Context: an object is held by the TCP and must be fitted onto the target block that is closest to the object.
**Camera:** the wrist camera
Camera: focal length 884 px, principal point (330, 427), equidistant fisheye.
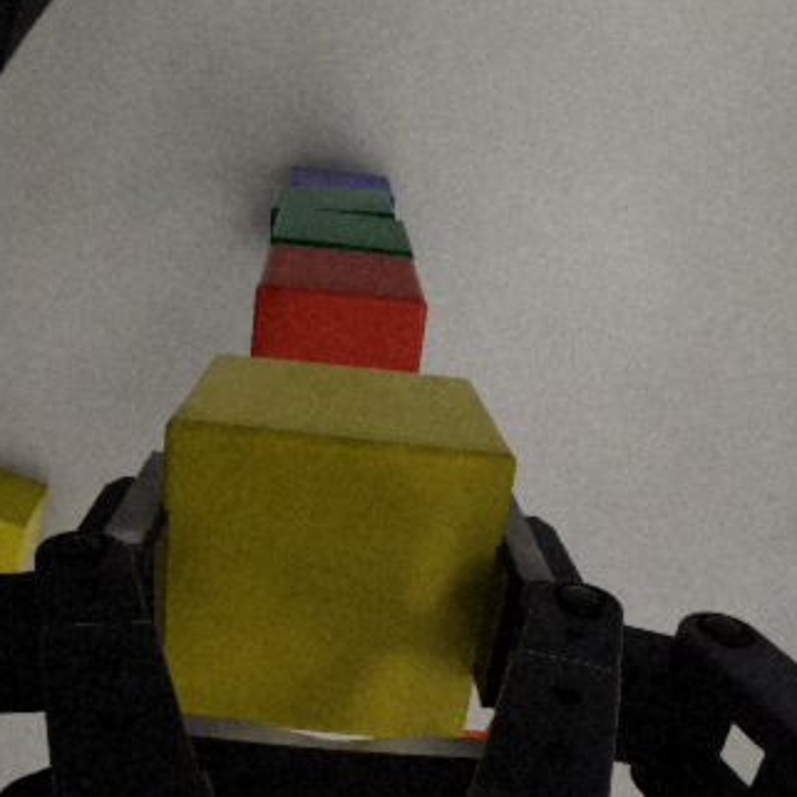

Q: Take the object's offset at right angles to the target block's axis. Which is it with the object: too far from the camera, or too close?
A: Too close to the camera, 13.6 mm.
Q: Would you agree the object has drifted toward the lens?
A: Yes
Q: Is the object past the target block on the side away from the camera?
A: No
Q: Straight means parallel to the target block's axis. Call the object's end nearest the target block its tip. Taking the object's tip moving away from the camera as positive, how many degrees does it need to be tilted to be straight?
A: -10°
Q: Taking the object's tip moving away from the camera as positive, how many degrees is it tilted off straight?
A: 10°
